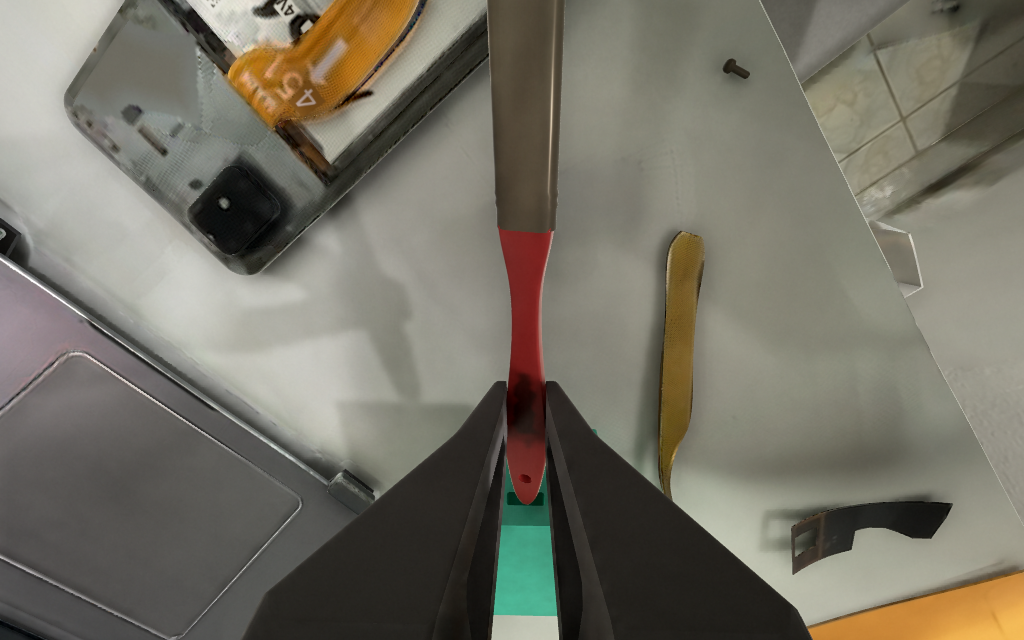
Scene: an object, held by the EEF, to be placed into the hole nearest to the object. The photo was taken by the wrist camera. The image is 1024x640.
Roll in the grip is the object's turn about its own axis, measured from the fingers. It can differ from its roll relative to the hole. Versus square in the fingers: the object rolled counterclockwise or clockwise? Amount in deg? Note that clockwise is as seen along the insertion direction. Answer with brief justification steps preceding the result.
Across its leading end, its midline runs from [520, 497] to [533, 500]
Square in the fingers, that would run from [520, 498] to [533, 498]
So it's rolled about 14° clockwise
Answer: clockwise, 14 degrees

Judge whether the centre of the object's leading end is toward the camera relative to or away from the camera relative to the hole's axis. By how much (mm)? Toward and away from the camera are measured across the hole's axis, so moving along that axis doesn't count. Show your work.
Leading end at [526, 498], hole at [525, 498]
Gap along the axis ≈ 2.6 mm
Pushed straight in, it lands at [526, 504]
Its miss has a component of 5.4 px toward the camera
Scale that way ≈ 2.43 px/mm
Offset = 5.4 / 2.43 = 2.2 mm
Answer: toward, 2.2 mm

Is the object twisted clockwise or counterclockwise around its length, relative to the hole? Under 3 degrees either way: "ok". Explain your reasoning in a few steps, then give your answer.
Across its leading end, its midline runs from [520, 497] to [533, 500]
Matched to the hole, that would run from [520, 498] to [533, 498]
So it's rolled about 14° clockwise
Answer: clockwise

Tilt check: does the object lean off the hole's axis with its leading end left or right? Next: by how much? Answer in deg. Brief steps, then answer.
Leading end at [526, 498]
50 mm back along its center line: [526, 390]
If it were straight, that would be at [527, 373]
The difference has a component of 1.3 px left
At about 3.6 px/mm, that's 1.3 / 3.6 = 0.4 mm
Its back end leans asin(0.4 / 50) = 0° that way
Answer: 0 degrees

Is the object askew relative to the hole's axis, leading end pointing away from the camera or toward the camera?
away

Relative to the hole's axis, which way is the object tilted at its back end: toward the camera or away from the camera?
toward

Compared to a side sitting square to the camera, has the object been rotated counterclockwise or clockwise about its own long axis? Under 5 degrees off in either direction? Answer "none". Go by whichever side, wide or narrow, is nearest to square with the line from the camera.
clockwise
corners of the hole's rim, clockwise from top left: [507, 491], [544, 492], [544, 505], [506, 505]
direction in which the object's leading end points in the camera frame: [0.02, 0.83, 0.55]
